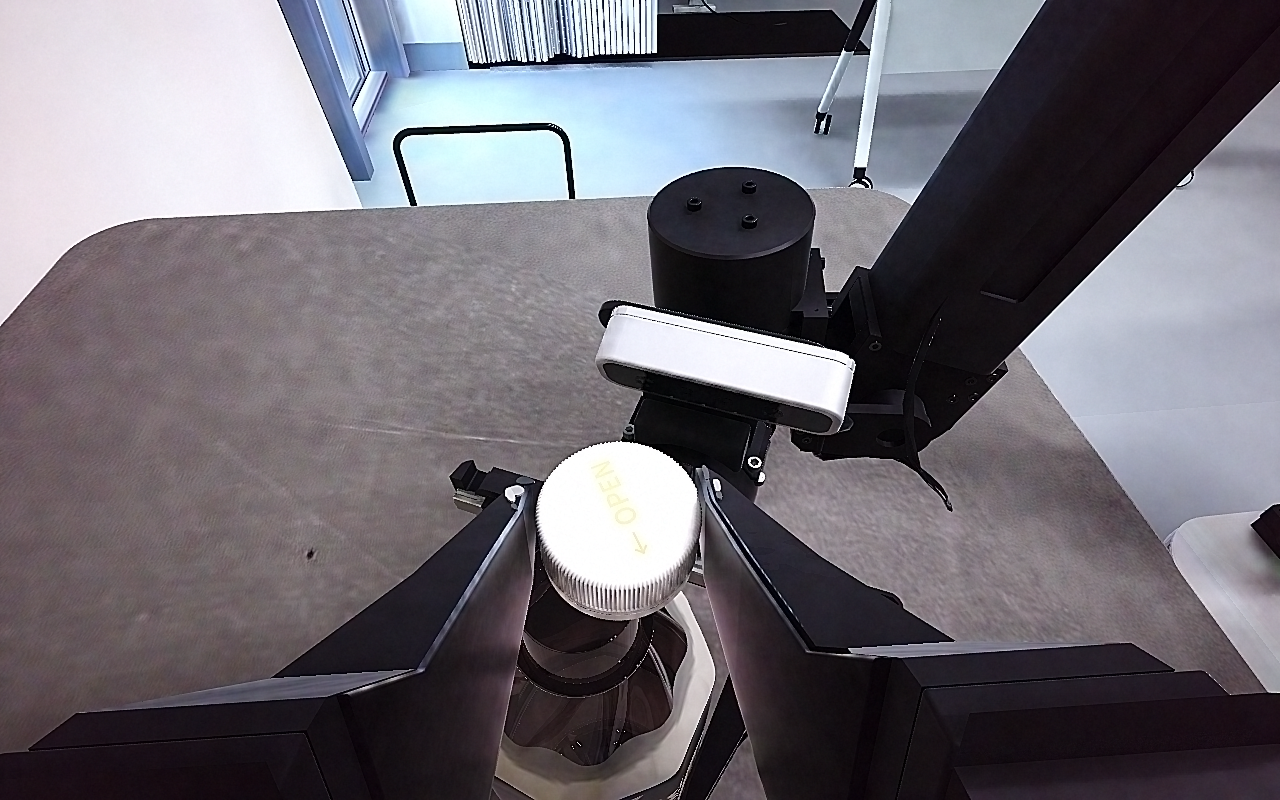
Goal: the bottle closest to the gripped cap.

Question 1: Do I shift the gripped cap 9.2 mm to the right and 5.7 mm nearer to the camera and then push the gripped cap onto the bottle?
Not yet. That move goes the wrong way. Swing the gripped cap's top 3° further from the camera, pivoting on its leading end. Shift the gripped cap 9.2 mm to the left and 5.7 mm nearer to the camera. Then slide it straight on.
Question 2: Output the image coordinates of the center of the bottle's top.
x=576, y=589
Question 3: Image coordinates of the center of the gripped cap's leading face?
x=619, y=545
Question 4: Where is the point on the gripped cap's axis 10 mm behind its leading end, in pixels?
x=619, y=521
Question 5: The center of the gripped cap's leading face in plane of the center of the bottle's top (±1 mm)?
No
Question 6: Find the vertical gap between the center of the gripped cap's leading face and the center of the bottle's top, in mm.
5.2
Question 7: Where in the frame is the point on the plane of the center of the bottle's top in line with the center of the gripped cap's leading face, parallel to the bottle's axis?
x=619, y=558
